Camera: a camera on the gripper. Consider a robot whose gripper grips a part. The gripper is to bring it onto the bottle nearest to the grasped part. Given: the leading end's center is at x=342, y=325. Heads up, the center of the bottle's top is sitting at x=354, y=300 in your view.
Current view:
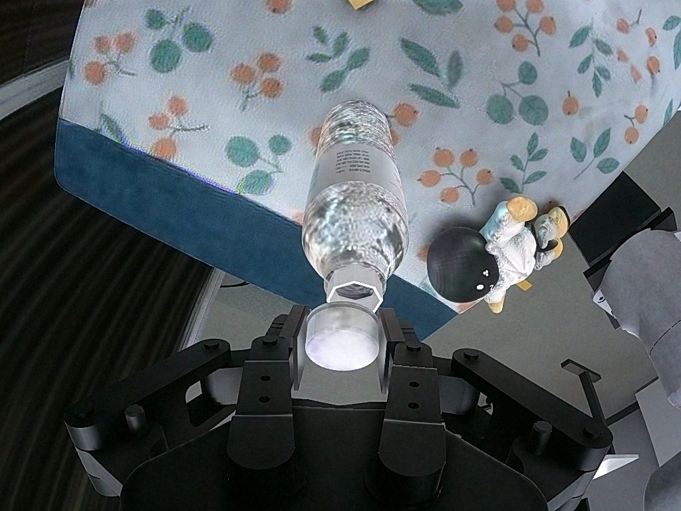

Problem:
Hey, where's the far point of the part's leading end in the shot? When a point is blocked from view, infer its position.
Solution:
x=342, y=347
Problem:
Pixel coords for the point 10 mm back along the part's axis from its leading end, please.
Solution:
x=342, y=344
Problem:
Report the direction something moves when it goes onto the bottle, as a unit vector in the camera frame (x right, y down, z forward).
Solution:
[0.04, -0.66, 0.75]
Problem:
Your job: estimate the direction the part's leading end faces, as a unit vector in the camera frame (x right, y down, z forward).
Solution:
[0.03, -0.64, 0.77]
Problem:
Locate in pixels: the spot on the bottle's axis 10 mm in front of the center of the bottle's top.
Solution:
x=354, y=317
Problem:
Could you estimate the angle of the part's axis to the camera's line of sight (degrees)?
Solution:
51 degrees
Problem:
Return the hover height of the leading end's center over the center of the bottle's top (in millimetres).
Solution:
15.2 mm
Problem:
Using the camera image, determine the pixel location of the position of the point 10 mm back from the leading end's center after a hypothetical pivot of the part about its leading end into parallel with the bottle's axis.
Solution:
x=342, y=345
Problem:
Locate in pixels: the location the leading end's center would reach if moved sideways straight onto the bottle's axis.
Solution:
x=354, y=327
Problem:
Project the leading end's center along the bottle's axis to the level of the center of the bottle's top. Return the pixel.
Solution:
x=343, y=299
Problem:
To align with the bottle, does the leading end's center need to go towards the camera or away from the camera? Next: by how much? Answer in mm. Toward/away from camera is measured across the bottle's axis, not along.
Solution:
Away, 0.9 mm
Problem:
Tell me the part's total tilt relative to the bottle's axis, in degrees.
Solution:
2 degrees
